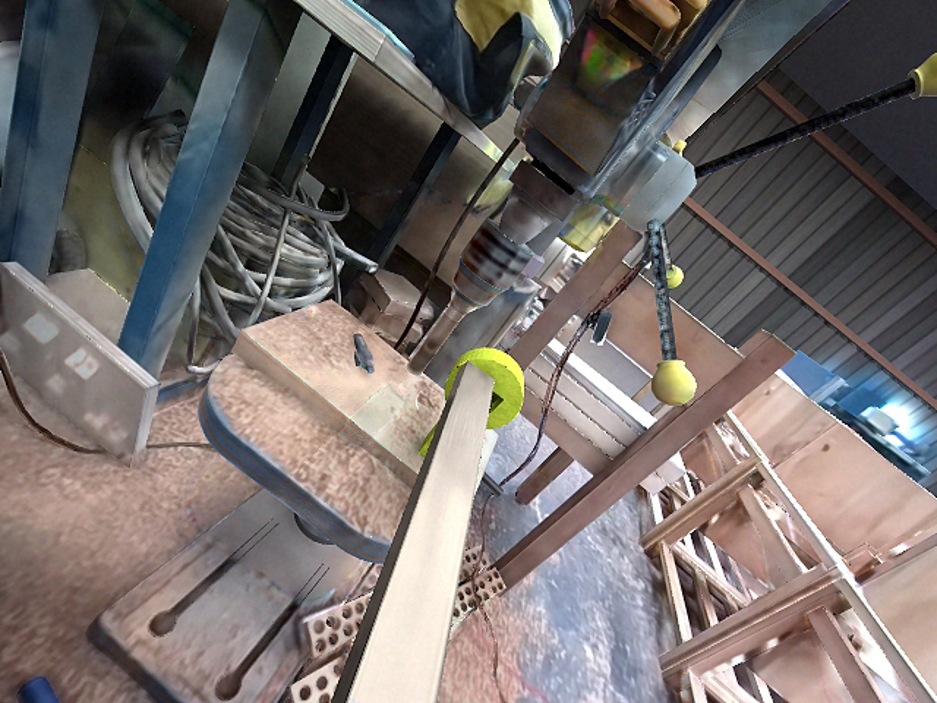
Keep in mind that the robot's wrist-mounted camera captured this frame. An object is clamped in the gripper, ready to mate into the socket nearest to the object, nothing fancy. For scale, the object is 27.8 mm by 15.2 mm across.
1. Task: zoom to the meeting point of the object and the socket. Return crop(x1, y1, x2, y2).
crop(390, 310, 540, 460)
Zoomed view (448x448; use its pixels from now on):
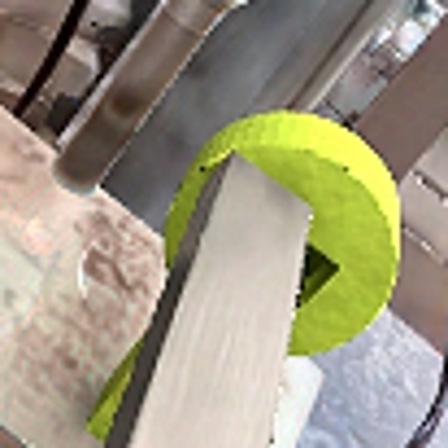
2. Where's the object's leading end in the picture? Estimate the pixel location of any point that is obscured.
(257, 197)
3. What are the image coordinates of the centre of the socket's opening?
(278, 255)
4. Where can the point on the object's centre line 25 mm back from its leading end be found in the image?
(245, 239)
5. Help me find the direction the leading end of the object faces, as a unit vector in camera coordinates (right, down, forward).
[0.14, -0.37, 0.92]
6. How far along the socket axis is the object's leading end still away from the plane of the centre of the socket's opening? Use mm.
Unclear from this far: roughly 0 to 16 mm. A closer look would help.
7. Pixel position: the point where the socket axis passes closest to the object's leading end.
(278, 255)
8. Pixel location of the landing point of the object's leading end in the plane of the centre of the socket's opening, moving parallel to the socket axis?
(257, 197)
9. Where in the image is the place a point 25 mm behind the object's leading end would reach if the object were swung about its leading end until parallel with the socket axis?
(244, 238)
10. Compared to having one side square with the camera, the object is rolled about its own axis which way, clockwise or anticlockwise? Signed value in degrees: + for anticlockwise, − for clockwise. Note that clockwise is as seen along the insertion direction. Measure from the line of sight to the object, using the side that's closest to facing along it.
-22
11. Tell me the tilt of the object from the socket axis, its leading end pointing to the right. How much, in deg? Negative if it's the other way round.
-1
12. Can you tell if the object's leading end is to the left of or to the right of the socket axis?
left
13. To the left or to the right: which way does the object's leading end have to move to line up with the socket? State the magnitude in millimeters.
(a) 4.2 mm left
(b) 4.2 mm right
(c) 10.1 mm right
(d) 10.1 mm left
c
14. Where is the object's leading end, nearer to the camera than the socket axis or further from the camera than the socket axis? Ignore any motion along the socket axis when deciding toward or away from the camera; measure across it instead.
nearer
